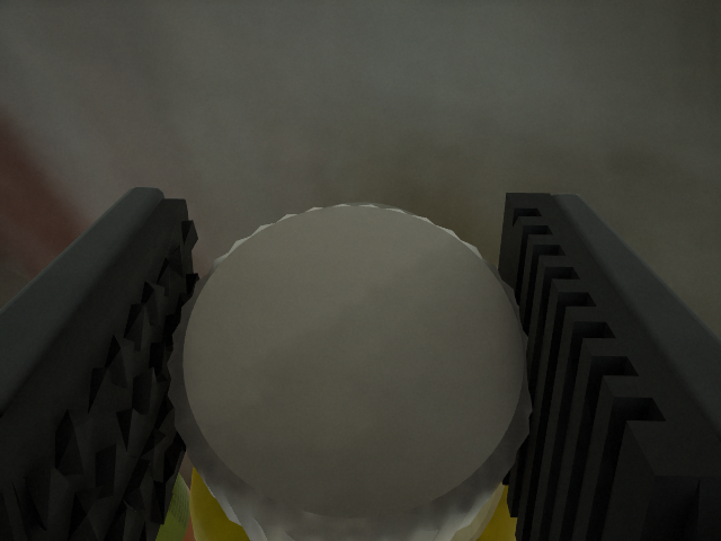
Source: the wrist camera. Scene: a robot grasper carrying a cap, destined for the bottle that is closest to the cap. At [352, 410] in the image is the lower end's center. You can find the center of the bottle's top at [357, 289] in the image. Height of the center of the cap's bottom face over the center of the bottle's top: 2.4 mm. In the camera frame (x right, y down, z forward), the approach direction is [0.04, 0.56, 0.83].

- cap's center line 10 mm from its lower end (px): [353, 369]
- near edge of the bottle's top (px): [368, 392]
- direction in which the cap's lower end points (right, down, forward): [-0.02, 0.51, 0.86]
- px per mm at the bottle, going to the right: 8.9
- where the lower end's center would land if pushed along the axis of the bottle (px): [353, 419]
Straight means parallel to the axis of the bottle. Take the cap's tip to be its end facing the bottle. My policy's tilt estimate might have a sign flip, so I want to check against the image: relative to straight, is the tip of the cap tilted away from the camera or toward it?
The tip is tilted away from the camera.
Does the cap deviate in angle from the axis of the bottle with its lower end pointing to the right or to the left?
left
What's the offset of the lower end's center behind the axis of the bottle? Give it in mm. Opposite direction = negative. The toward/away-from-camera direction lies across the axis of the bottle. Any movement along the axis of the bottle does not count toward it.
-15
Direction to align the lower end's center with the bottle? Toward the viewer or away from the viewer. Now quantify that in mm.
away, 15 mm
